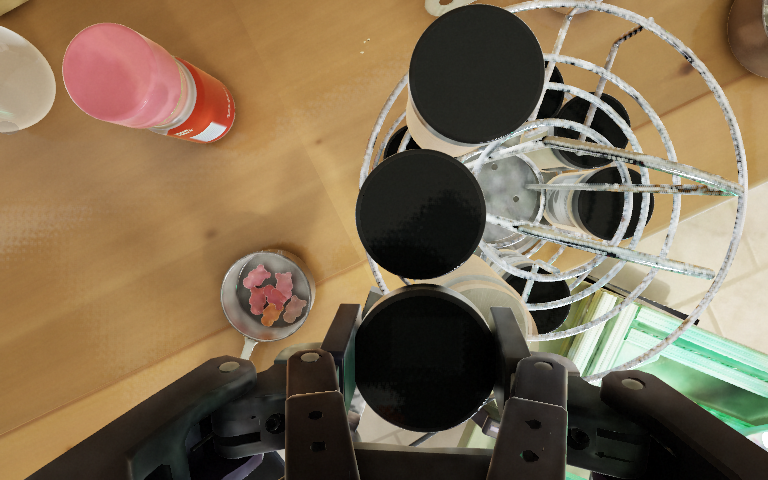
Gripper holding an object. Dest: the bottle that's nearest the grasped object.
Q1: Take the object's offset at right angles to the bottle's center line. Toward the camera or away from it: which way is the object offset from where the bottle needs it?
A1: Toward
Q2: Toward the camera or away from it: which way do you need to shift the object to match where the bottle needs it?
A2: Away
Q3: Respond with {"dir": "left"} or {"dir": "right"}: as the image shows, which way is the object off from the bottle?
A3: {"dir": "left"}
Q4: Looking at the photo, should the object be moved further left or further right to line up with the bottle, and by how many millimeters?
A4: Further right, 19.3 mm
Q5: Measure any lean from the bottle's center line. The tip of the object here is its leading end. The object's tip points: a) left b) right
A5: b
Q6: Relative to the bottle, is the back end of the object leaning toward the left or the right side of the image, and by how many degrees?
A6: Toward the left side, 3 degrees
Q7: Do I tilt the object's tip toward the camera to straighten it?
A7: Yes.
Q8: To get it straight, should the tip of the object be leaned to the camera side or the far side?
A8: Lean it 3° to the camera side.
